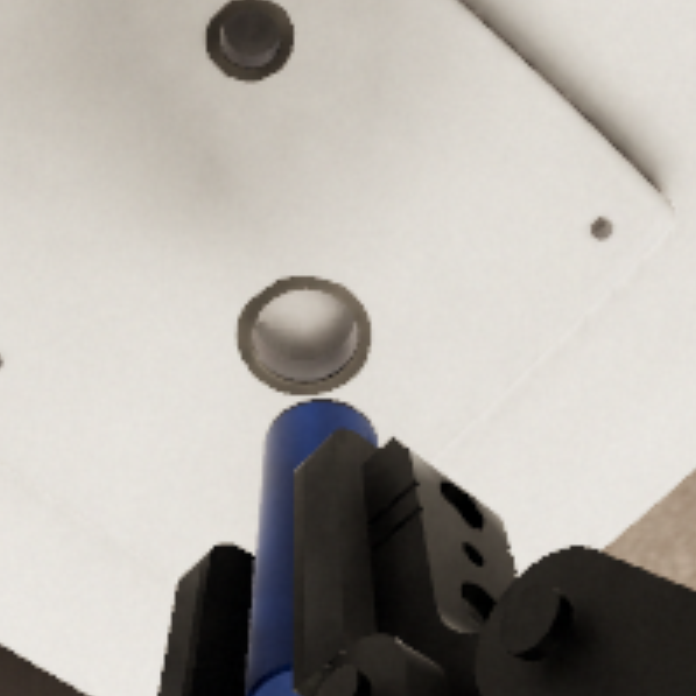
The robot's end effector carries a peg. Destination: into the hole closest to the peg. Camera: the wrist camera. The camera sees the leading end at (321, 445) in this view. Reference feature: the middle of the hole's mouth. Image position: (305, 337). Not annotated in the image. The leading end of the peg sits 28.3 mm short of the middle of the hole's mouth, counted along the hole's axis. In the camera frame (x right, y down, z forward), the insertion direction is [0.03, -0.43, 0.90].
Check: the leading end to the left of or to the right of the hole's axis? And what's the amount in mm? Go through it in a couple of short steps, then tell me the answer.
Leading end at (321, 445), hole at (305, 337)
Gap along the axis ≈ 28.3 mm
Pushed straight in, it lands at (316, 349)
Its miss has a component of 10.3 px to the right
Scale that way ≈ 6.16 px/mm
Offset = 10.3 / 6.16 = 1.7 mm
So: right, 1.7 mm
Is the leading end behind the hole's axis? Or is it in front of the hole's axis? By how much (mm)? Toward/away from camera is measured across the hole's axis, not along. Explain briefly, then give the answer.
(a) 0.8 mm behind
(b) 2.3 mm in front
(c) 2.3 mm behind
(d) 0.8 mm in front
Leading end at (321, 445), hole at (305, 337)
Gap along the axis ≈ 28.3 mm
Pushed straight in, it lands at (316, 349)
Its miss has a component of 12.6 px away from the viewer
Scale that way ≈ 5.45 px/mm
Offset = 12.6 / 5.45 = 2.3 mm
So: c
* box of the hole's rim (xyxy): [253, 290, 357, 383]
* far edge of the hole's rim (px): (307, 383)
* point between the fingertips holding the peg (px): (322, 580)
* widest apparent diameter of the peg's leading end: 115 px
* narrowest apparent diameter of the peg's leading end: 95 px
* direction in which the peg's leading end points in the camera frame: [0.05, -0.44, 0.90]
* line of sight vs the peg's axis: 34°
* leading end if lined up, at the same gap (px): (308, 432)
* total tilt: 1°
